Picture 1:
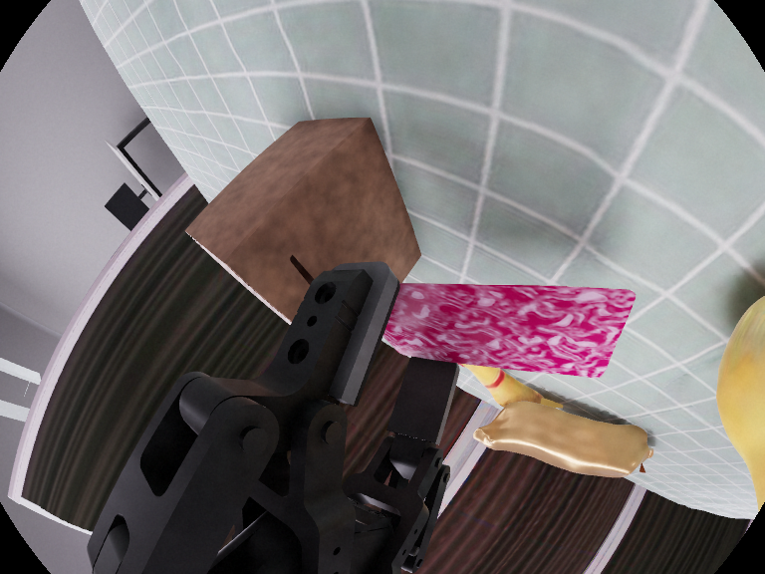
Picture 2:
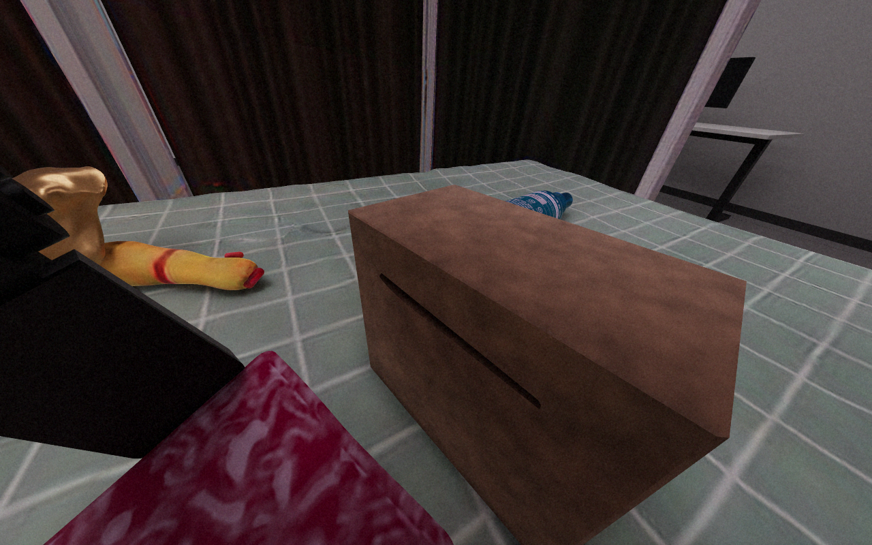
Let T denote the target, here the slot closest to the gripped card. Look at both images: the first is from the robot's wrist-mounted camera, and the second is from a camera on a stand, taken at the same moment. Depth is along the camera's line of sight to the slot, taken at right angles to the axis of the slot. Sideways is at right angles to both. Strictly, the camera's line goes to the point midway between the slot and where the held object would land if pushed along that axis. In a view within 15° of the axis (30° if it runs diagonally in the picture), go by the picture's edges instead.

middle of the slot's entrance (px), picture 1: (325, 296)
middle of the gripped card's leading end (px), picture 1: (370, 324)
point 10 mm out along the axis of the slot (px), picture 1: (339, 304)
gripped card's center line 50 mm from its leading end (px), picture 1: (501, 338)
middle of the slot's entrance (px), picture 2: (441, 327)
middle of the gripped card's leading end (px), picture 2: (340, 419)
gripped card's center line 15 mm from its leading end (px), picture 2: (271, 501)
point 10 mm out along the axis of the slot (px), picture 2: (414, 346)
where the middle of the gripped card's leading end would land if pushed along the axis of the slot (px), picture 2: (458, 334)
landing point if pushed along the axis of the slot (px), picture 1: (316, 293)
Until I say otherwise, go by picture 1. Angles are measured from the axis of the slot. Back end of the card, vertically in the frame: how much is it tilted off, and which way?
18°, up
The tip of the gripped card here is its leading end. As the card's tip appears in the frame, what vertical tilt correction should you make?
Tip tilted up
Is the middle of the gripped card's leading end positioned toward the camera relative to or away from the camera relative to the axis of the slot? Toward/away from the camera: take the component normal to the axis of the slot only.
toward
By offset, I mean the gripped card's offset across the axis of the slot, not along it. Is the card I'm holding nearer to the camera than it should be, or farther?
It's nearer than it should be.
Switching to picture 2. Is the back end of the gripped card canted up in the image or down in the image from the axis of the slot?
down
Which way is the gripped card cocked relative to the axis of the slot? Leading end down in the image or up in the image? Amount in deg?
up, 16°
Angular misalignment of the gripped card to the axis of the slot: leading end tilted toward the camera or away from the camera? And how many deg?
toward, 10°
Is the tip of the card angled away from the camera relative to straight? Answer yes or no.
no
